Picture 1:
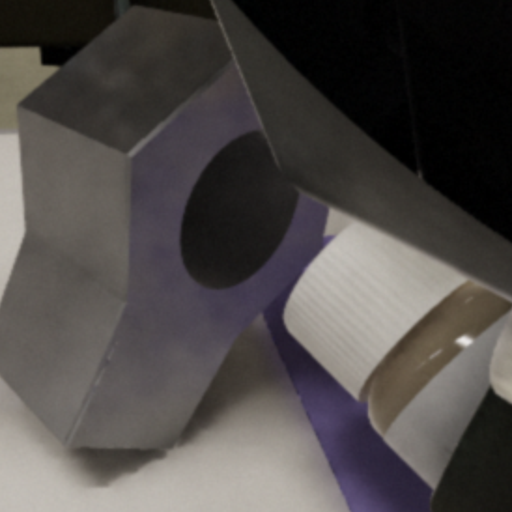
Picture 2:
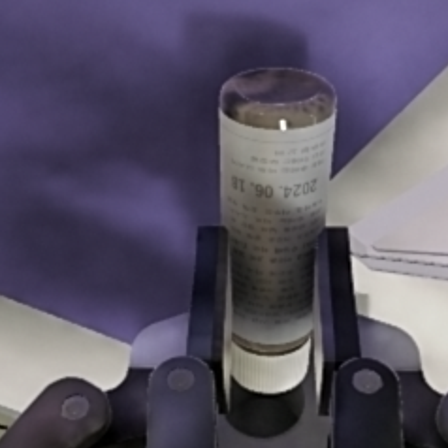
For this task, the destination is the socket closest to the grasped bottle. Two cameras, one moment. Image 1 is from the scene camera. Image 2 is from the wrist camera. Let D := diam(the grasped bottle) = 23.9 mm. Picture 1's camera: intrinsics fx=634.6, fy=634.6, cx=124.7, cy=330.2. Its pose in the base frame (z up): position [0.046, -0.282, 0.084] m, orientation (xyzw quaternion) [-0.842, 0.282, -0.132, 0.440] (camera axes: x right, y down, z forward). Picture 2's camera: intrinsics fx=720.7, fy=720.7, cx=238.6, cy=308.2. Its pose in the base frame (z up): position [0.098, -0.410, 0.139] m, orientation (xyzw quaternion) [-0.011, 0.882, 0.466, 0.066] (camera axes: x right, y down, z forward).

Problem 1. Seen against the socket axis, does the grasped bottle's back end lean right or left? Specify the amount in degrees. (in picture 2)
2 degrees right
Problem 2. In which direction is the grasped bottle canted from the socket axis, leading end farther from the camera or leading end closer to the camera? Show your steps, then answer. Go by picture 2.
If it were straight, the grasped bottle would be seen about 30° from end-on
It's seen about 46° from end-on
Its back end leans 46 - 30 = 16° farther from the camera, so its leading end points closer to the camera
=> Closer
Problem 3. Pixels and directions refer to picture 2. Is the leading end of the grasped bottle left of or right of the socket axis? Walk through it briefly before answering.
Leading end at (268, 366), socket at (262, 399)
Gap along the axis ≈ 19.7 mm
Pushed straight in, it lands at (268, 400)
Its miss has a component of 6.3 px right
Scale that way ≈ 3.43 px/mm
Offset = 6.3 / 3.43 = 1.8 mm
=> Right
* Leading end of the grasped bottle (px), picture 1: (342, 267)
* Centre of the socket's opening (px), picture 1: (243, 213)
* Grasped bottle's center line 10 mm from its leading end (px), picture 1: (403, 319)
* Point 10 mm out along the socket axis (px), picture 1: (294, 237)
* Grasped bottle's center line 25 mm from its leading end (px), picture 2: (270, 293)
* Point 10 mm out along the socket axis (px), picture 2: (261, 382)
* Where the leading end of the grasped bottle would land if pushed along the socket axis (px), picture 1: (234, 216)
